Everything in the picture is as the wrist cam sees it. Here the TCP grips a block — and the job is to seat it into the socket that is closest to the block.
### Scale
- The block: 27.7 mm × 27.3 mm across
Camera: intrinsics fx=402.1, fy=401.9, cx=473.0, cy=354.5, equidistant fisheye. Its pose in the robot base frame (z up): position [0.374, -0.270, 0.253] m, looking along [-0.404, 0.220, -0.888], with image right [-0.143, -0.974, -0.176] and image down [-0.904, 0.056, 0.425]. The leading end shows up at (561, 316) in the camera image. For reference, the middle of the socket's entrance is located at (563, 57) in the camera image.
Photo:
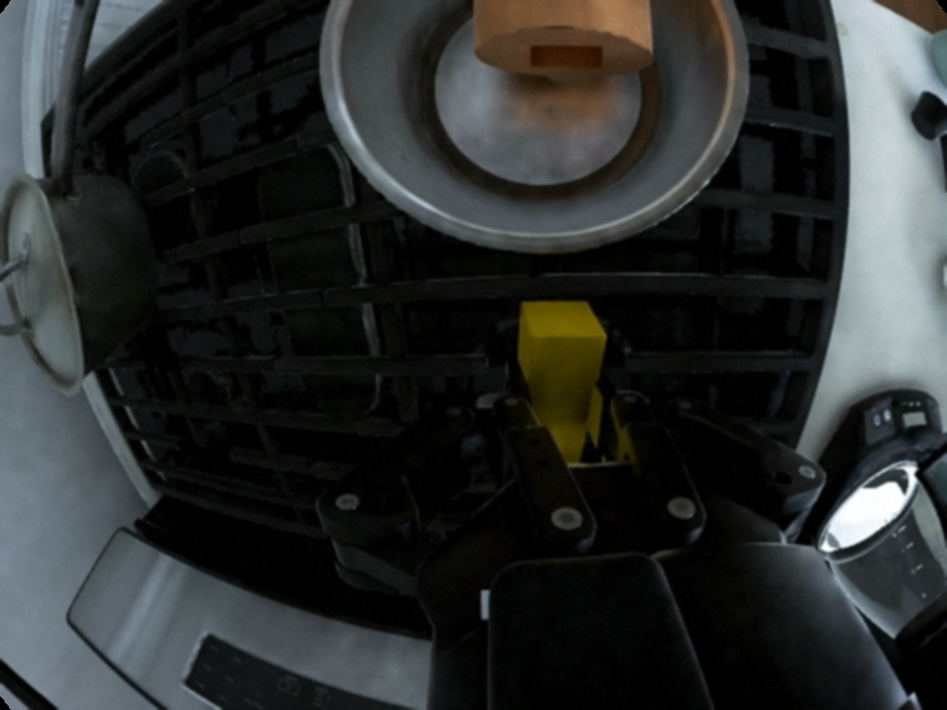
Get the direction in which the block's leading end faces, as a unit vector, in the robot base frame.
[0.98, -0.16, 0.14]

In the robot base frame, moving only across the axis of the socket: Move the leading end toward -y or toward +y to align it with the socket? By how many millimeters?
+y, 0.6 mm

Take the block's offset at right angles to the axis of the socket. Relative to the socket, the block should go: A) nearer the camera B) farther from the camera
B

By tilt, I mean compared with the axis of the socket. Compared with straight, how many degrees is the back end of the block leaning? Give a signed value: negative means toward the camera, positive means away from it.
+8°

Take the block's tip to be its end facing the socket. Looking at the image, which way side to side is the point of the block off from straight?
Right

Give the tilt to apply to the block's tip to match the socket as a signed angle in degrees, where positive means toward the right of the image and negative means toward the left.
-2°

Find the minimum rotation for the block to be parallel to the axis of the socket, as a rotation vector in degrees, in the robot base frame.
[1, 8, 1]

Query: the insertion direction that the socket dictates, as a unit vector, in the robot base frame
[0.99, -0.13, 0.00]

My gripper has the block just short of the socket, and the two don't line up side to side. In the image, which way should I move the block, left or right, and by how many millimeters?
Left, 1.6 mm

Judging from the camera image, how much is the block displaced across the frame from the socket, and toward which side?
1.6 mm toward the right

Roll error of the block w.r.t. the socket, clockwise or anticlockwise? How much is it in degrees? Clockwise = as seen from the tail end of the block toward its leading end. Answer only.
Clockwise, 18°

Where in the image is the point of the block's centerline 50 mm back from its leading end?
(549, 417)

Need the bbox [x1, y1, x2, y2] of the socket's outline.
[518, 46, 603, 68]

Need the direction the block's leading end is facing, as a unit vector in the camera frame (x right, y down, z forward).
[-0.01, -0.83, -0.56]

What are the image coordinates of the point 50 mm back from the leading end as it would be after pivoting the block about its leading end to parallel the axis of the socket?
(551, 428)

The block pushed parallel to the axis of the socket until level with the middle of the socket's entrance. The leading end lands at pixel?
(567, 39)

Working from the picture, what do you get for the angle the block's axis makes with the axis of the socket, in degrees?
8°
